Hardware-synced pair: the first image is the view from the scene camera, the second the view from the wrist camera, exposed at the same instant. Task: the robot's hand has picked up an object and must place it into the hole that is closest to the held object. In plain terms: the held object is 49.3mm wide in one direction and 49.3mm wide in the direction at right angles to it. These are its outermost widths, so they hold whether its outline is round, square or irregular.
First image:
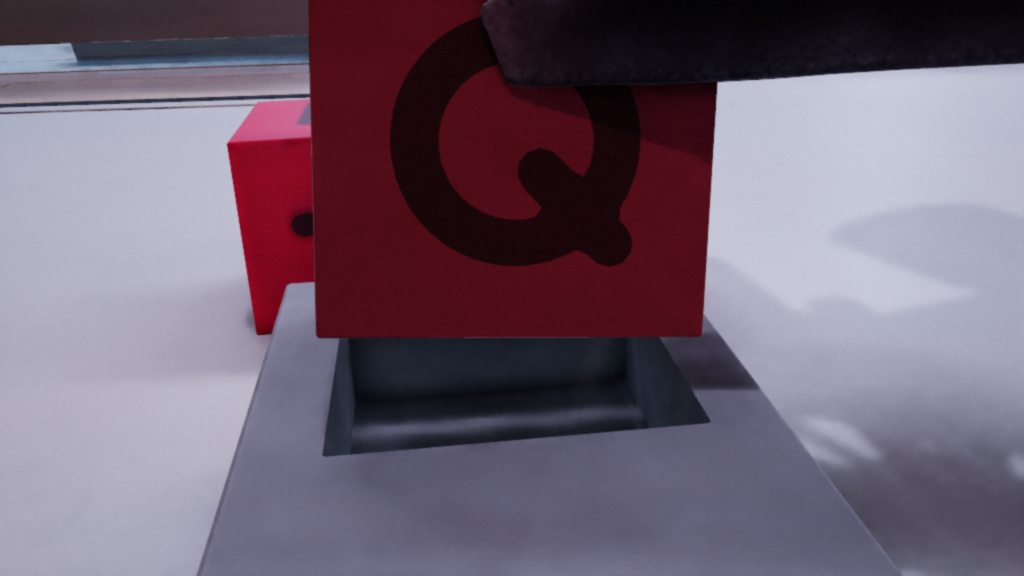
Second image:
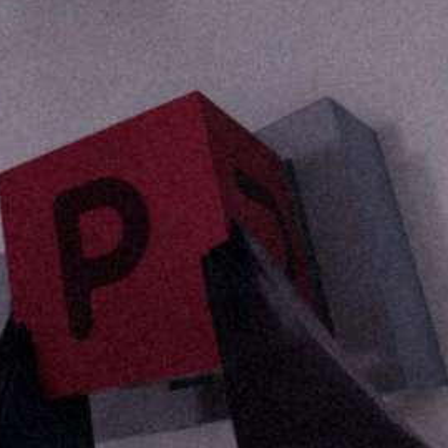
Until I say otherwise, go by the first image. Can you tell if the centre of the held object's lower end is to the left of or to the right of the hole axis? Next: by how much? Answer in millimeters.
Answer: 0.0 mm

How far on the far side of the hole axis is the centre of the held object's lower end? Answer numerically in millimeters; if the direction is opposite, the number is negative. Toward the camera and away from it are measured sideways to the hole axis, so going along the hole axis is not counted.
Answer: +0.7

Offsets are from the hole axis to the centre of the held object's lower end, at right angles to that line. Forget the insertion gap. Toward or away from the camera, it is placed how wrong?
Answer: Too far away from the camera

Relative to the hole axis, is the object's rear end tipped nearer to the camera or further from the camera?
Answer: further

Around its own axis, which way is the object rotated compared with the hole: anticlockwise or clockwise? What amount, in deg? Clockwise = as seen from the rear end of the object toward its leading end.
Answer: clockwise, 1 degree

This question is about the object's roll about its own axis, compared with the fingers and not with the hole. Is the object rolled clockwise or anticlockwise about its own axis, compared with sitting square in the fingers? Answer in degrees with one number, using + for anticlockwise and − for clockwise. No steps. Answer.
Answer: -8

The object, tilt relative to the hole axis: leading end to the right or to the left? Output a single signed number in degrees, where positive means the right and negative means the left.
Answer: -3

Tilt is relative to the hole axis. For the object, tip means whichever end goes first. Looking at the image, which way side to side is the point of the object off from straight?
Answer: Left
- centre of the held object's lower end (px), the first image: (498, 297)
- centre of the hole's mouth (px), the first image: (501, 354)
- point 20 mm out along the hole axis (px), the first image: (495, 232)
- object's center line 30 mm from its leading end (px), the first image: (502, 96)
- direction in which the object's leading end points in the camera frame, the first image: [-0.02, 0.98, 0.20]
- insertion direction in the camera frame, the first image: [0.04, 0.93, 0.37]
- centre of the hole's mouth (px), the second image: (227, 279)
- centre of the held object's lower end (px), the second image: (210, 275)
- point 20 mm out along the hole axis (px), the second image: (183, 271)
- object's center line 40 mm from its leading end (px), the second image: (131, 259)
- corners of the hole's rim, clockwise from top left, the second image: (141, 222), (291, 157), (339, 355), (168, 391)
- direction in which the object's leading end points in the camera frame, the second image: [0.51, 0.12, 0.85]
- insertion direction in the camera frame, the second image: [0.65, 0.14, 0.74]
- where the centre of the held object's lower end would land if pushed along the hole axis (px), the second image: (229, 279)
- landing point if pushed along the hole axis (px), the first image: (501, 352)

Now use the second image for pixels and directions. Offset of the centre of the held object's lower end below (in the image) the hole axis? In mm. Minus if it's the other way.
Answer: -0.2

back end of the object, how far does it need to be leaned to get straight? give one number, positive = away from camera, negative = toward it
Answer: +11°

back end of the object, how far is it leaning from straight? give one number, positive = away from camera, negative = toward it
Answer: -11°
